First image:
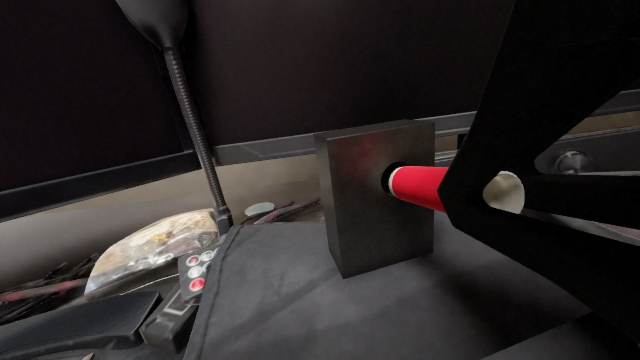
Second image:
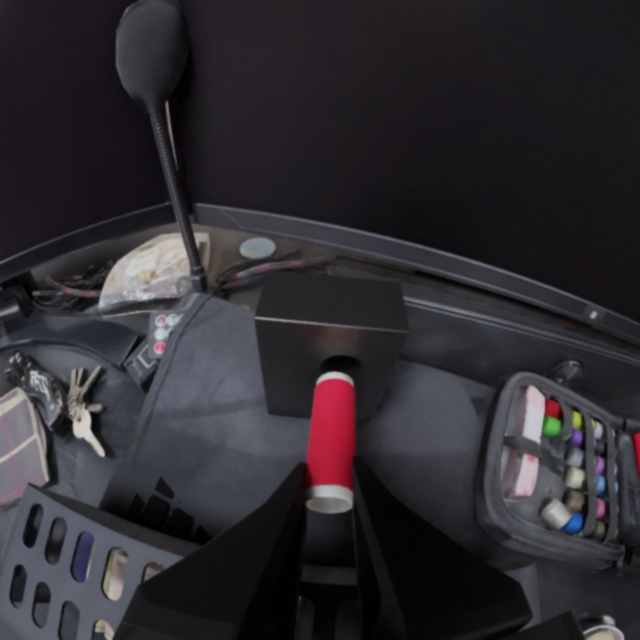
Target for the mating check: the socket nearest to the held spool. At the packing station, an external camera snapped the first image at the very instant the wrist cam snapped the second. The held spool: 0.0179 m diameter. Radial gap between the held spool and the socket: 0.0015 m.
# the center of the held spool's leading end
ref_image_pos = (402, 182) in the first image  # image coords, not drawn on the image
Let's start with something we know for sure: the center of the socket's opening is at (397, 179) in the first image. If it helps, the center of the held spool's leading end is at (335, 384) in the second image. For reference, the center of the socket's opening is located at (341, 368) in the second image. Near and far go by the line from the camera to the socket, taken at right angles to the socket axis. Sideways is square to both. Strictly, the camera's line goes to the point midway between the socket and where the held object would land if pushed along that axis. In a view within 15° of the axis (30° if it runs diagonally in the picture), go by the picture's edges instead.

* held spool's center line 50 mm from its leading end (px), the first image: (482, 195)

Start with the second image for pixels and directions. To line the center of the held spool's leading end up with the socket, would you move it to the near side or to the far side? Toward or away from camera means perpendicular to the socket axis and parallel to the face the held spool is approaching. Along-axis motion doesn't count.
far side

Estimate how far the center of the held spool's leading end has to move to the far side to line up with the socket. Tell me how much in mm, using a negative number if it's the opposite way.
+1.7
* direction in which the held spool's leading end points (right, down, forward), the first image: [-0.19, -0.08, 0.98]
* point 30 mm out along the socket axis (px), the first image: (432, 196)
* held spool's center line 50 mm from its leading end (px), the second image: (329, 486)
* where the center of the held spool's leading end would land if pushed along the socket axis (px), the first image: (393, 177)

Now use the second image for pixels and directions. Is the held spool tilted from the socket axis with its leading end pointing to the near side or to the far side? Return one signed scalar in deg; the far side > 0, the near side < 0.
+11.3

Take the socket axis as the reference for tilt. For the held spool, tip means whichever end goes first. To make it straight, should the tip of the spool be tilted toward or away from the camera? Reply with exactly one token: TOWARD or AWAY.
TOWARD
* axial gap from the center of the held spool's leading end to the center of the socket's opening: 10.0 mm
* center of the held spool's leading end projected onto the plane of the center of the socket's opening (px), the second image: (335, 366)
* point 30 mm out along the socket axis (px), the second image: (339, 426)
